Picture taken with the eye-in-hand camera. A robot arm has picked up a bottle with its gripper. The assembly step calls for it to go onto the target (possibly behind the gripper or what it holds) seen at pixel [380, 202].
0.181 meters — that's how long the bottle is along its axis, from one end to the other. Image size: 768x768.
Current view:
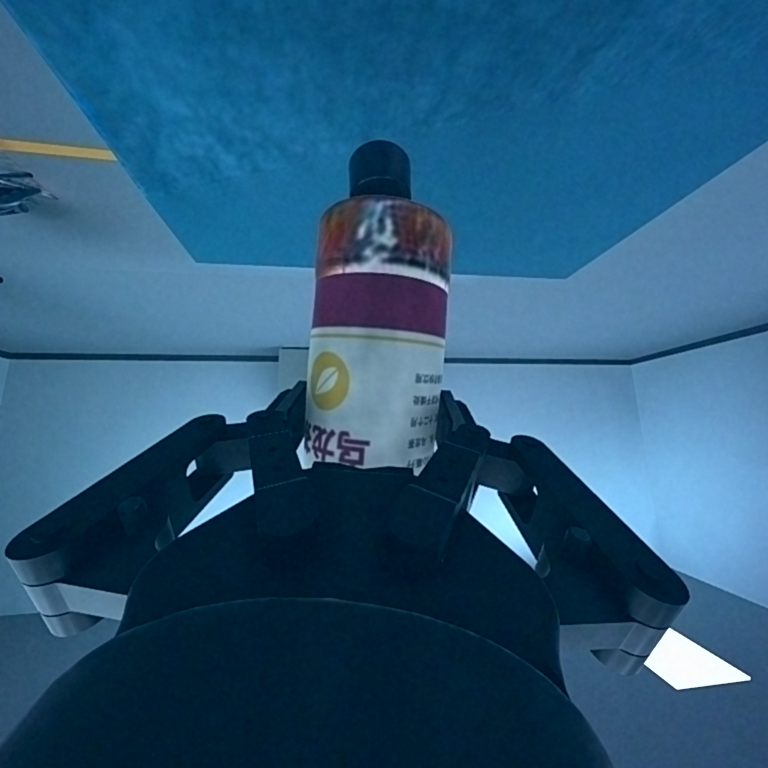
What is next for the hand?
Tilt the bottle's tail end 6° right and 13° to the near side, pivoting on its leading end. Move the bottle 2.3 mm left. Then push it straight on.

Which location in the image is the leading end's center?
(385, 227)

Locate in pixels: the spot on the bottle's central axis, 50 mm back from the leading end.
(377, 332)

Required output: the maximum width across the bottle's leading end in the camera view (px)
124 px

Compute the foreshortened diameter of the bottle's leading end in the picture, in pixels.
59 px

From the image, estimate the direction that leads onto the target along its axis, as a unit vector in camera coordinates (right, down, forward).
[-0.02, -0.99, 0.17]

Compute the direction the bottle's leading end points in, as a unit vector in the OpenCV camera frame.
[0.08, -0.99, -0.06]

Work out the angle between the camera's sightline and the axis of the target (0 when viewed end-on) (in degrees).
49°

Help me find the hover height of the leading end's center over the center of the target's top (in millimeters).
14.0 mm

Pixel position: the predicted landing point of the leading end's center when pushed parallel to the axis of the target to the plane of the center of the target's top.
(385, 202)

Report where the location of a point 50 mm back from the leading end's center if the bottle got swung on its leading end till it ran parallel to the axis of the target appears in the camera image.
(387, 326)
